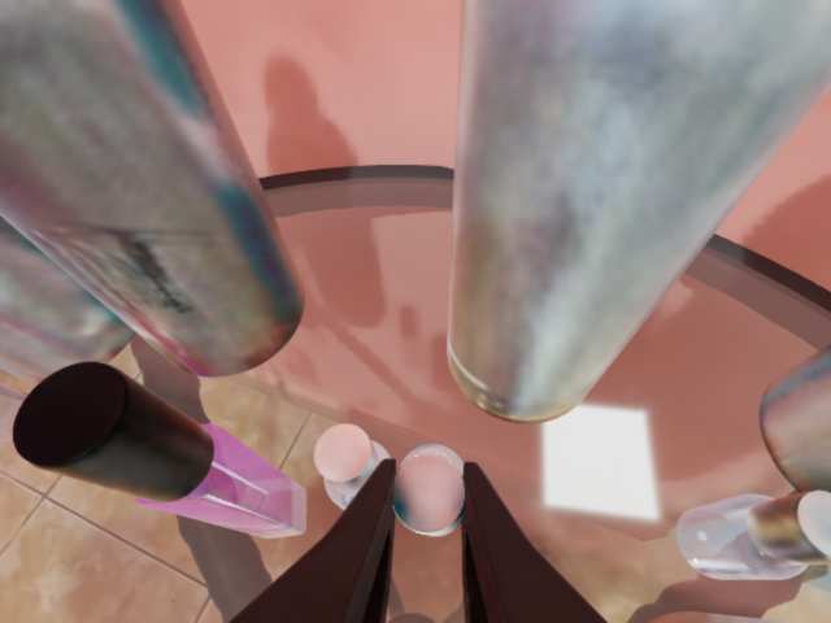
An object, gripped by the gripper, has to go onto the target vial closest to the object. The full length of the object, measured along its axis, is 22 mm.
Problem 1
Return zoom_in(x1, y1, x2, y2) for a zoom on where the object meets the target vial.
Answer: zoom_in(340, 420, 540, 620)
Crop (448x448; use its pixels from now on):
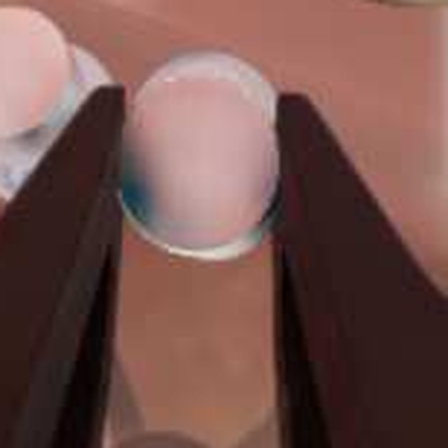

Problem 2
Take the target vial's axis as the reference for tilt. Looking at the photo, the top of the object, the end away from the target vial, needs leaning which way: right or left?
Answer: right

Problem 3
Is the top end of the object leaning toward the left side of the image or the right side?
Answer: Left side

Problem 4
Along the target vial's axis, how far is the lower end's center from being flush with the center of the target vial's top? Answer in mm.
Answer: Hard to tell when looking along the axis: probably 0 to 14 mm. A side view would settle it.

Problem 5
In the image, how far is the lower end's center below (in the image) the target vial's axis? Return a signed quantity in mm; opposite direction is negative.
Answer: 10.6

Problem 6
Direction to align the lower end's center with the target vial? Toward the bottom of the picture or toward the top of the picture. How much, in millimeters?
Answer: Up, 10.6 mm

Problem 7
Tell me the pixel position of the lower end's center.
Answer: (212, 181)

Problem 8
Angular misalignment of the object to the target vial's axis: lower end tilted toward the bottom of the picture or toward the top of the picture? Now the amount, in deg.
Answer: Up, 3 degrees

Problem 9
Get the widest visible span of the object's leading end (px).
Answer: 152 px

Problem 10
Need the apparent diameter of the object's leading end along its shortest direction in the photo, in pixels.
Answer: 140 px

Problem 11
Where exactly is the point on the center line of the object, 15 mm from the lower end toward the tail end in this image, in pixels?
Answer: (202, 168)

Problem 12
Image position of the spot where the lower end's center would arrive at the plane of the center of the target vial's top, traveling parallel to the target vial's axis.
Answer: (213, 193)

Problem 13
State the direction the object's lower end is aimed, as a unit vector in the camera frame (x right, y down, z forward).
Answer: [0.11, 0.46, 0.88]

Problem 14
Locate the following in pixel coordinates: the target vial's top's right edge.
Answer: (253, 106)

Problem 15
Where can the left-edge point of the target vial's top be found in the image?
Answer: (159, 107)

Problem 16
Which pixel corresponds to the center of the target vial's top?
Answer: (205, 106)
